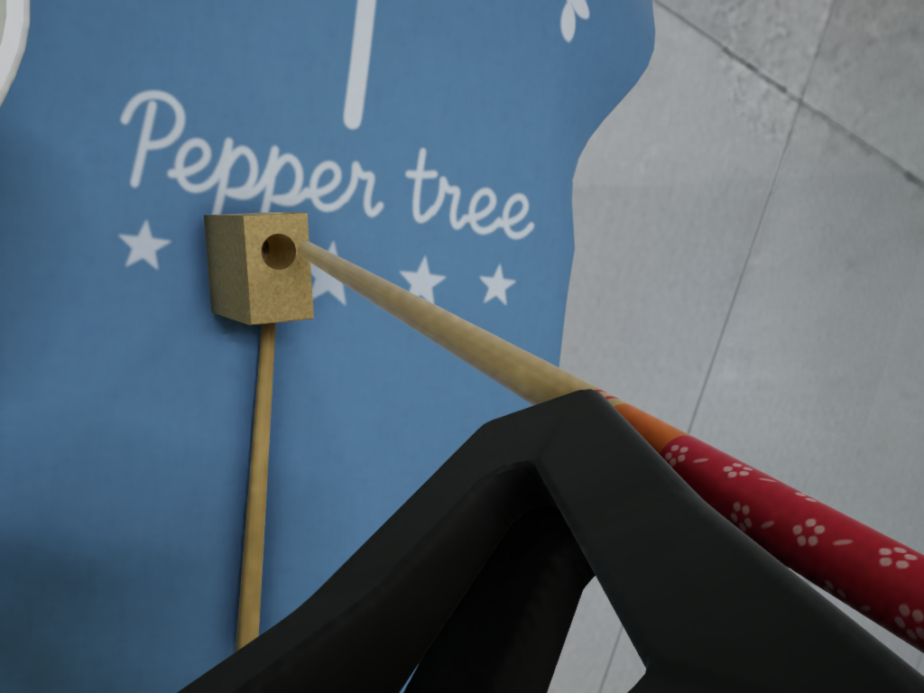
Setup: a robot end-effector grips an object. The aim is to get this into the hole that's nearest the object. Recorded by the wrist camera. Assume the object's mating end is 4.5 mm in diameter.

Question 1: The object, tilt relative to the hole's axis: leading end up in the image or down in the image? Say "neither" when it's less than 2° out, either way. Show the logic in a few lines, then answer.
Leading end at [305, 249]
50 mm back along its center line: [362, 281]
If it were straight, that would be at [390, 257]
The difference has a component of 27.1 px down in the image
At about 5.01 px/mm, that's 27.1 / 5.01 = 5.4 mm
Its back end leans asin(5.4 / 50) = 6° that way, so its leading end points up in the image
So: Up
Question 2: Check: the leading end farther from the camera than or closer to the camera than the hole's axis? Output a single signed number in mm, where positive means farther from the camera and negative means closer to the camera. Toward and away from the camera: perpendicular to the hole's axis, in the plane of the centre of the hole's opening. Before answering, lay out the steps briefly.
Leading end at [305, 249], hole at [278, 251]
Gap along the axis ≈ 13.2 mm
Pushed straight in, it lands at [288, 247]
Its miss has a component of 8.9 px farther from the camera
Scale that way ≈ 3.77 px/mm
Offset = 8.9 / 3.77 = 2.4 mm
So: 2.4
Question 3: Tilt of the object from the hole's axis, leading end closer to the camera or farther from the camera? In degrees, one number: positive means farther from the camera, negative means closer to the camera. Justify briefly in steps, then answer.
If it were straight, the object would be seen about 20° from end-on
It's seen about 15° from end-on
Its back end leans 20 - 15 = 5° closer to the camera, so its leading end points farther from the camera
So: 5
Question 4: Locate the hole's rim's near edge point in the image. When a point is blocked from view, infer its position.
[261, 250]
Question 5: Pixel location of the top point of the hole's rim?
[280, 233]
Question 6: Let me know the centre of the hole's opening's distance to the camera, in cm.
25.9 cm
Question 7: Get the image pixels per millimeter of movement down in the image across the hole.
3.9
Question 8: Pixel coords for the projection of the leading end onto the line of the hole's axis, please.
[296, 253]
